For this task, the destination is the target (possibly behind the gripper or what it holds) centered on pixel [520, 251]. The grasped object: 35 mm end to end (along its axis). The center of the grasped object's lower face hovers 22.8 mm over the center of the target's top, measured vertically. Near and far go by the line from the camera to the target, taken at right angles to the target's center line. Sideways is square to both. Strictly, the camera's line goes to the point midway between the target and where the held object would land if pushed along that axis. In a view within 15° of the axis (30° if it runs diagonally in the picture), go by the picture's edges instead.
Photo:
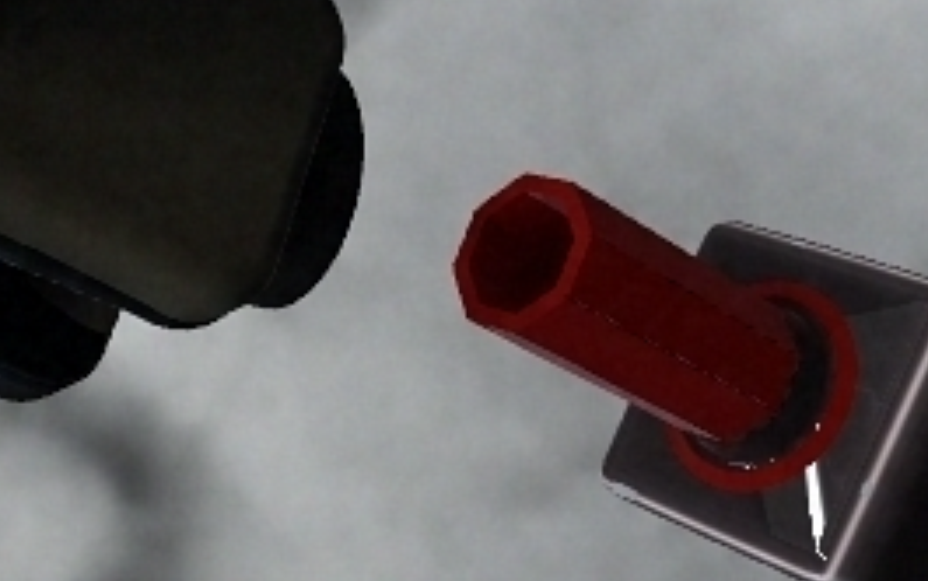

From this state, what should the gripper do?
Swing the grasped object's rear end 13 deg toward the top of the picture and 7 deg to the near side, pivoting on its leading end. Shift the grasped object 3.4 mm toward the top of the picture and 1.4 mm to the far side. Then slide it straight on.
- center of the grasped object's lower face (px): (293, 183)
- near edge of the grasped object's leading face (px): (354, 222)
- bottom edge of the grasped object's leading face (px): (256, 303)
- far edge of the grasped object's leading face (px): (239, 149)
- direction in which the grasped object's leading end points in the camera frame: [0.85, 0.17, 0.49]
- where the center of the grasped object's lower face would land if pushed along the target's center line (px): (510, 298)
